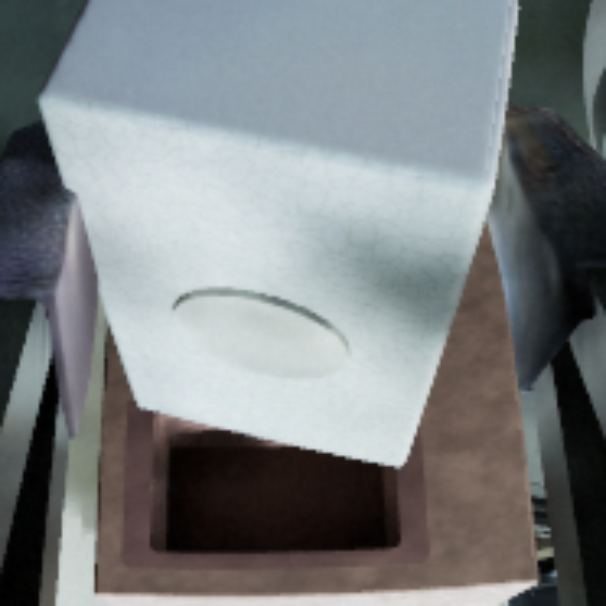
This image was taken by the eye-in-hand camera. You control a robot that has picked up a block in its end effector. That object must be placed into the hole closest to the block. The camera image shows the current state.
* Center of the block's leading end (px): (286, 371)
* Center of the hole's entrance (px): (274, 481)
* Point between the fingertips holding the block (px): (293, 116)
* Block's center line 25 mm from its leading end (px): (286, 293)
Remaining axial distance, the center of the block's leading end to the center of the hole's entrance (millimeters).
Can't tell exactly when looking along the axis: about 25 to 43 mm. A look from the side would help.
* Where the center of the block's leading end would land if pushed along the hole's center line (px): (286, 429)
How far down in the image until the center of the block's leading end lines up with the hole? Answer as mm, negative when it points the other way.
+9
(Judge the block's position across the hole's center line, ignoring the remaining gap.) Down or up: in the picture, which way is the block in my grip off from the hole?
up
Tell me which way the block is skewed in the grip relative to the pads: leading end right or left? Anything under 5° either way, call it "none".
none
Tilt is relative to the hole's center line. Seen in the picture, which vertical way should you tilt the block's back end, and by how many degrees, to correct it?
Down, 3.9°
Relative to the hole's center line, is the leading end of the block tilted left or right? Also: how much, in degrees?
0.2° left
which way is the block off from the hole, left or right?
right
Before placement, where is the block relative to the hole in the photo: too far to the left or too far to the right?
It's too far to the right.
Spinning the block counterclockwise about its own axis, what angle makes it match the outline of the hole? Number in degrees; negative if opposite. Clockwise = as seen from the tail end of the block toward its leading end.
+15.0
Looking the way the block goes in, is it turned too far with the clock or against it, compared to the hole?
With it
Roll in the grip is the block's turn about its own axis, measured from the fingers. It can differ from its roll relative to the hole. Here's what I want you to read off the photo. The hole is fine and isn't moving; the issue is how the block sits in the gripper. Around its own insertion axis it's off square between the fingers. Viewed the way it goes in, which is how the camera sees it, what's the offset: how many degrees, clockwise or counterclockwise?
15.0 degrees clockwise
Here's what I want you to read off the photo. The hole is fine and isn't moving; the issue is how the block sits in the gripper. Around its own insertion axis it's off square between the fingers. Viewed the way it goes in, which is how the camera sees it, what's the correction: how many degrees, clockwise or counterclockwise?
15.0 degrees counterclockwise
